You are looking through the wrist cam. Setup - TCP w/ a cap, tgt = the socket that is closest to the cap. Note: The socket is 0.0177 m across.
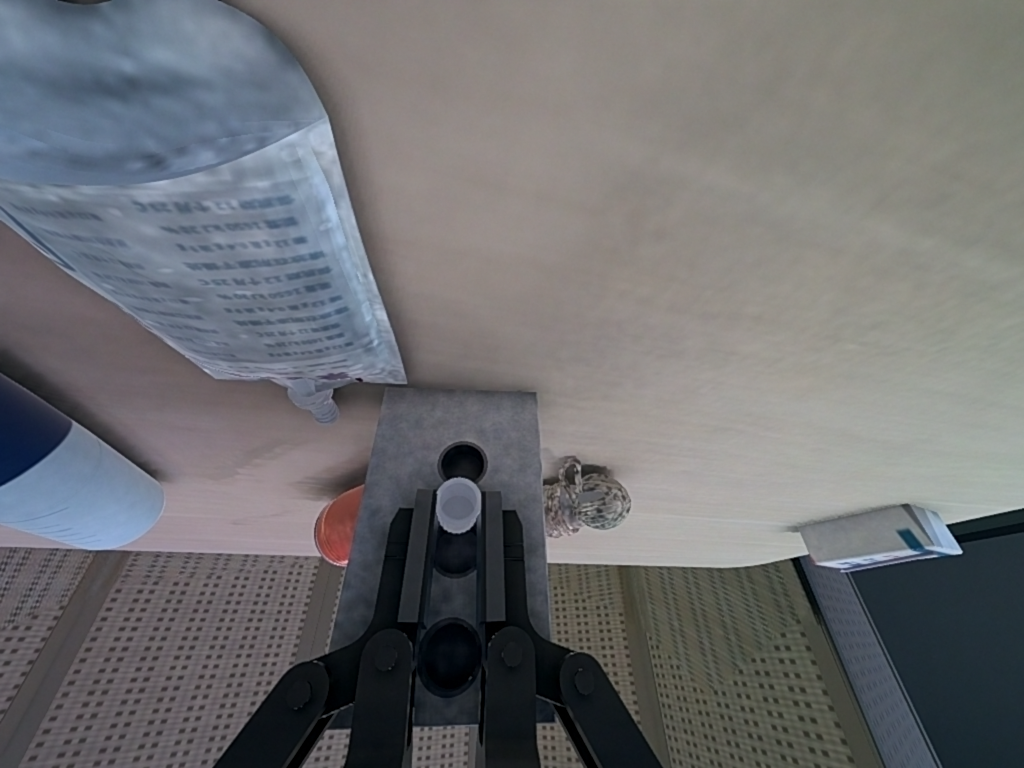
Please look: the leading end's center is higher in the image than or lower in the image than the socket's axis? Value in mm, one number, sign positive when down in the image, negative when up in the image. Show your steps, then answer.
Leading end at (457, 513), socket at (457, 547)
Gap along the axis ≈ 9.9 mm
Pushed straight in, it lands at (458, 520)
Its miss has a component of 26.1 px up in the image
Scale that way ≈ 2.85 px/mm
Offset = 26.1 / 2.85 = 9.2 mm
=> -9.2

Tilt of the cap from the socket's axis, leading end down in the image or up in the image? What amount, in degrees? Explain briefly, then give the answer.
Leading end at (457, 513)
10 mm back along its center line: (458, 506)
If it were straight, that would be at (456, 504)
The difference has a component of 1.3 px down in the image
At about 3.04 px/mm, that's 1.3 / 3.04 = 0.4 mm
Its tail end leans asin(0.4 / 10) = 2° that way, so its leading end points up in the image
=> 2° up
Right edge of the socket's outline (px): (481, 547)
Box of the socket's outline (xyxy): [432, 521, 481, 574]
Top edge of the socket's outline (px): (459, 521)
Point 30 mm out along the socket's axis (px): (452, 525)
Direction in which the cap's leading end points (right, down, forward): [-0.14, 0.53, 0.84]
